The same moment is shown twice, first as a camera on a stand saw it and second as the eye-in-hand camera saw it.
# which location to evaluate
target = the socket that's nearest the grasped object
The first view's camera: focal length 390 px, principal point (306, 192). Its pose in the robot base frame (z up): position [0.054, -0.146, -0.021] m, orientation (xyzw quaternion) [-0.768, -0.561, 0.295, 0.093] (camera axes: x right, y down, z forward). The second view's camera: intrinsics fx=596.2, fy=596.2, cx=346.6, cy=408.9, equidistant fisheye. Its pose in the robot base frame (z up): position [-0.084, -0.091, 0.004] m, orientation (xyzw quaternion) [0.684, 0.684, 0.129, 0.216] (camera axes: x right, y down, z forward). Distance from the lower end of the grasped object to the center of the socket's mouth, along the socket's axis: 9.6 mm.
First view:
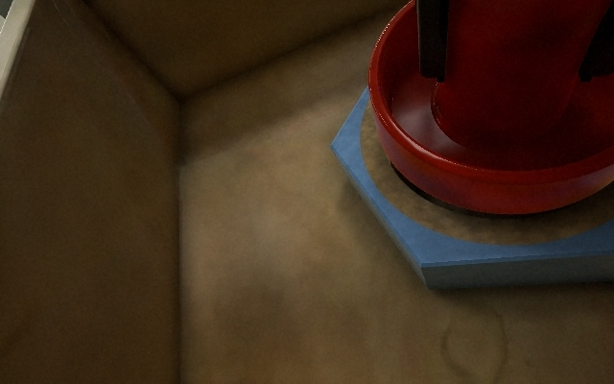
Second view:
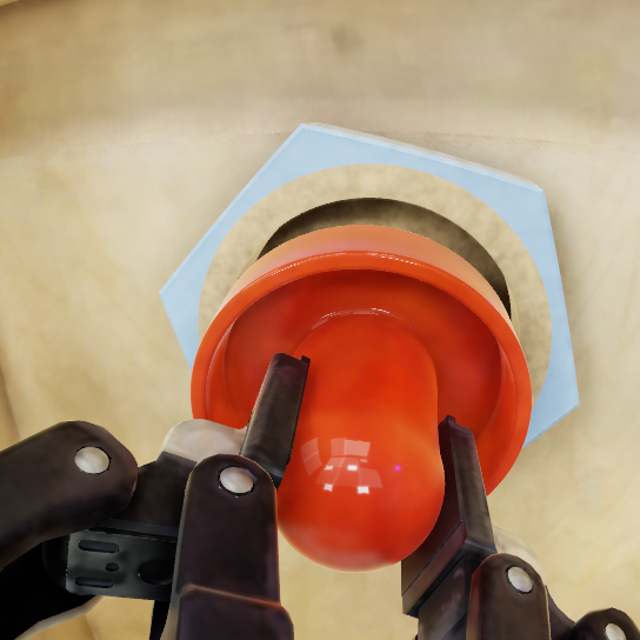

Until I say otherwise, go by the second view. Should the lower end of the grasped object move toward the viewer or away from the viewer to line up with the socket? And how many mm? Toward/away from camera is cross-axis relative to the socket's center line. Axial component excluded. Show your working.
The second view: leading end at (362, 373), socket at (370, 347)
The first view: leading end at (497, 103), socket at (495, 115)
Let g be the gap along the axis, d the offset away from the second view's camera, and s the offset to the right in the second view
s ≈ -0.5 mm
In the second view it looks 6.7 mm out along the axis: 0.39 g + 0.92 d = 6.7
In the first view it looks 3.4 mm out along the axis: 0.62 g - 0.76 d + 0.2 s = 3.4
Solving: g = 9.6 mm, d = 3.2 mm
=> Toward, 3.2 mm
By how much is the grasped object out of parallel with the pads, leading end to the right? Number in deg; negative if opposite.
0
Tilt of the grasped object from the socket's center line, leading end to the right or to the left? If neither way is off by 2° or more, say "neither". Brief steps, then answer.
Leading end at (362, 373)
50 mm back along its center line: (352, 519)
If it were straight, that would be at (333, 499)
The difference has a component of 22.8 px to the right
At about 5.9 px/mm, that's 22.8 / 5.9 = 3.9 mm
Its back end leans asin(3.9 / 50) = 4° that way, so its leading end points to the left
=> Left
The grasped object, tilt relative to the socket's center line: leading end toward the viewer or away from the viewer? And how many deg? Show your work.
Leading end at (362, 373)
50 mm back along its center line: (352, 519)
If it were straight, that would be at (333, 499)
The difference has a component of 16.5 px away from the viewer
At about 4.59 px/mm, that's 16.5 / 4.59 = 3.6 mm
Its back end leans asin(3.6 / 50) = 4° that way, so its leading end points toward the viewer
=> Toward, 4°
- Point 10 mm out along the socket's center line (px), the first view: (496, 94)
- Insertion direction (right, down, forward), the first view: [0.35, 0.47, 0.81]
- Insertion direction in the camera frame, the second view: [0.12, -0.47, 0.87]
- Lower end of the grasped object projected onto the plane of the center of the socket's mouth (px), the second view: (366, 358)
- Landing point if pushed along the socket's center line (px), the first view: (496, 122)
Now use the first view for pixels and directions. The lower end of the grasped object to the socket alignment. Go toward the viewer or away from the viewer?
Away
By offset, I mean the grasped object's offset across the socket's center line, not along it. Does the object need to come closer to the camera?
No.
